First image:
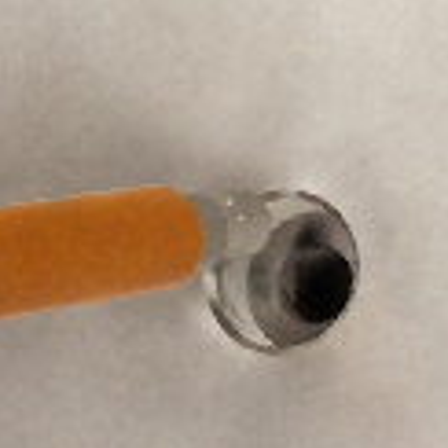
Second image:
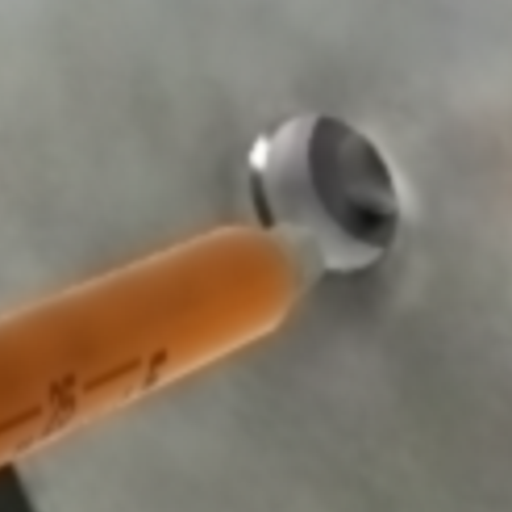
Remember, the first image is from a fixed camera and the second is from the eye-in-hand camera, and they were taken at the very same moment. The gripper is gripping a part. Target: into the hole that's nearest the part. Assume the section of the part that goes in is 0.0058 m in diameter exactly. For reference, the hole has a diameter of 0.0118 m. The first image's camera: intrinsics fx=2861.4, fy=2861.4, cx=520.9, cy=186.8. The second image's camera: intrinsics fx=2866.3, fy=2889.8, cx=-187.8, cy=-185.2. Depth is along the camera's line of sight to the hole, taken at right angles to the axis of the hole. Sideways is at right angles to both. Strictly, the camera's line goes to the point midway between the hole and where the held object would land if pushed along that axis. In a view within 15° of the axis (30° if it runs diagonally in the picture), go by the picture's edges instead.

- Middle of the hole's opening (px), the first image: x=281, y=271
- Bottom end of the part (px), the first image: x=251, y=221
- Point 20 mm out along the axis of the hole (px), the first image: x=168, y=231
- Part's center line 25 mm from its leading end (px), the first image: x=42, y=254
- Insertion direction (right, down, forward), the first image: [0.32, 0.17, 0.93]
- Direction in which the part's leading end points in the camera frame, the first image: [0.50, -0.08, 0.86]
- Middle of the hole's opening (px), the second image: x=322, y=195
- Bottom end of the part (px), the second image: x=298, y=255
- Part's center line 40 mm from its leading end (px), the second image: x=73, y=357
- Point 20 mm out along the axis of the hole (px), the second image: x=155, y=271
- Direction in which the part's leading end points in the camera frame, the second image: [0.49, -0.02, 0.87]
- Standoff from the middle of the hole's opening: 3.3 mm
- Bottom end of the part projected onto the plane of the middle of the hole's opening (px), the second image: x=324, y=242
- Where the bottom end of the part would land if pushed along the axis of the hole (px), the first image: x=269, y=228
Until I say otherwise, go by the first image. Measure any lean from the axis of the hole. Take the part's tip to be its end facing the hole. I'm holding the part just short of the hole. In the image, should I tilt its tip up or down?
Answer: Down
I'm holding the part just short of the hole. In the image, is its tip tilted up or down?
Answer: Up
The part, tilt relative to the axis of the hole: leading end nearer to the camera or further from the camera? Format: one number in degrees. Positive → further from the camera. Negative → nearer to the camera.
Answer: -6
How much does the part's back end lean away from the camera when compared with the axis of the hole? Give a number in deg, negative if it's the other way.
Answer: 6
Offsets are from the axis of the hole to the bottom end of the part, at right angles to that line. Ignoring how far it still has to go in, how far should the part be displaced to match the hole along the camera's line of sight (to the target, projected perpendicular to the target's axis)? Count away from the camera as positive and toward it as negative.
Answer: -2.3 mm
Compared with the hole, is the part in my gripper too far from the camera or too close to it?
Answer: It's too far from the camera.
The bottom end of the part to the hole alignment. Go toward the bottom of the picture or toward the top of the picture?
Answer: Down
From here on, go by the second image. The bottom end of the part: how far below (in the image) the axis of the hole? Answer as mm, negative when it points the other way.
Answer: 3.2
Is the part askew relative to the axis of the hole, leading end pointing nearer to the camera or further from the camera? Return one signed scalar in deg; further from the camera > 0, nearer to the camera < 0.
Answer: 18
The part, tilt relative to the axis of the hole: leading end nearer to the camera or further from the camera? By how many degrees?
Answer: Further, 18°
